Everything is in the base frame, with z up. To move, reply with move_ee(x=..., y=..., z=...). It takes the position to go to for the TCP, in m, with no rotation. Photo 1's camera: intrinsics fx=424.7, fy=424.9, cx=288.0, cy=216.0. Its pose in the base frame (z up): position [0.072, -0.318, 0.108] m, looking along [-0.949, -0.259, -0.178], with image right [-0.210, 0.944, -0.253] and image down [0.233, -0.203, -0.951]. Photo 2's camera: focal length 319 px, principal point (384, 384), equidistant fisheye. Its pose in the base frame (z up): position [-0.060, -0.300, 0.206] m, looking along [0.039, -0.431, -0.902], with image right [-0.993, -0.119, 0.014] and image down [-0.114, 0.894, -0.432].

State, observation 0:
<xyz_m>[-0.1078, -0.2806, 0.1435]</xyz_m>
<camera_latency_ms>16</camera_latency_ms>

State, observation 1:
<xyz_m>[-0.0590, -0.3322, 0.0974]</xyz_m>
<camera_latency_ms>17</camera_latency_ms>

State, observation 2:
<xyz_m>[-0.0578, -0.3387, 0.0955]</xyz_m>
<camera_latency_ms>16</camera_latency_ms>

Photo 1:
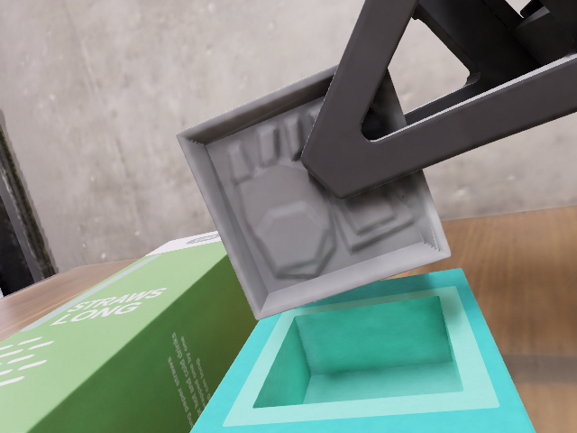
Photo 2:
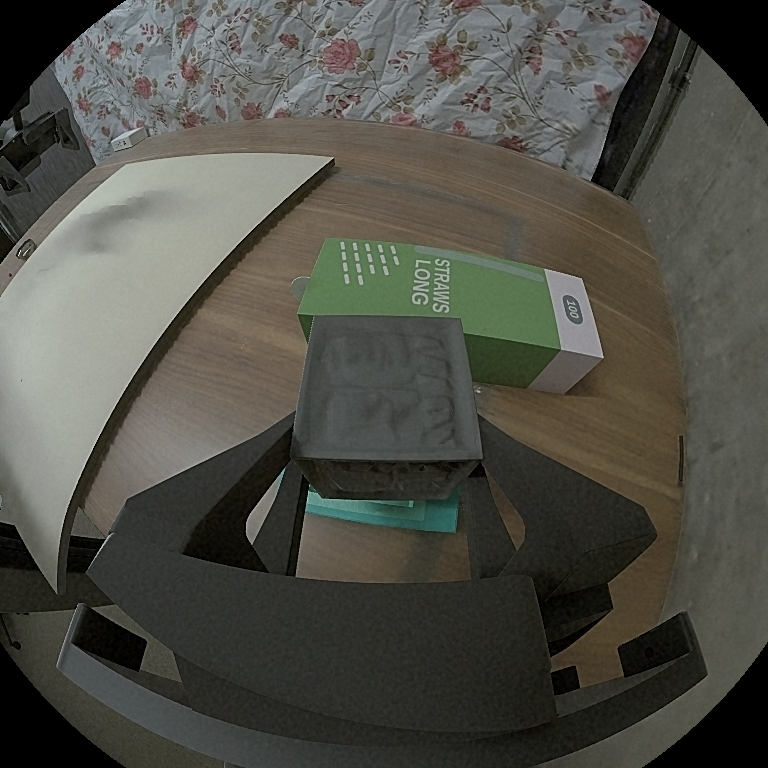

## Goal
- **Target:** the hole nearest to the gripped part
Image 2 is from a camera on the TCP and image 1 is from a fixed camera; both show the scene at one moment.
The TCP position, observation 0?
[-0.1078, -0.2806, 0.1435]

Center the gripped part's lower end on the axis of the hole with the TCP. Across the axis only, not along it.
move_ee(x=-0.0491, y=-0.3404, z=0.0955)
